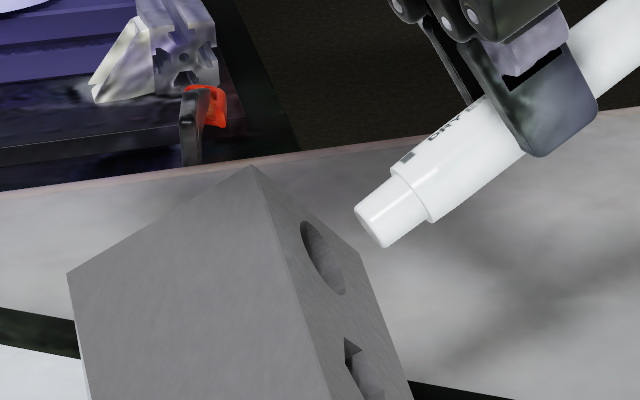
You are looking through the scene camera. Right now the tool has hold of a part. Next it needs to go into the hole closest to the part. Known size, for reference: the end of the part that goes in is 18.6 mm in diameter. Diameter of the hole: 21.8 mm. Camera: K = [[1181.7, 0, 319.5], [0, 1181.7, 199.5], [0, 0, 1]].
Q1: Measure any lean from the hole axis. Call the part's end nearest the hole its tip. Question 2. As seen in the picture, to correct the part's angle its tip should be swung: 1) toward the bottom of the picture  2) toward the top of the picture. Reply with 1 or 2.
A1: 2

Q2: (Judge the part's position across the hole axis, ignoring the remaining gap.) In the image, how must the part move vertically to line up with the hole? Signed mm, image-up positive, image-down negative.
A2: -0.8 mm

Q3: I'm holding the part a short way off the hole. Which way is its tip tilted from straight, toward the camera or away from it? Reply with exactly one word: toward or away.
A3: toward

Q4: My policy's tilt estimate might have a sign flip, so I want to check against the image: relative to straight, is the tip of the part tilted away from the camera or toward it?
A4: The tip is tilted toward the camera.
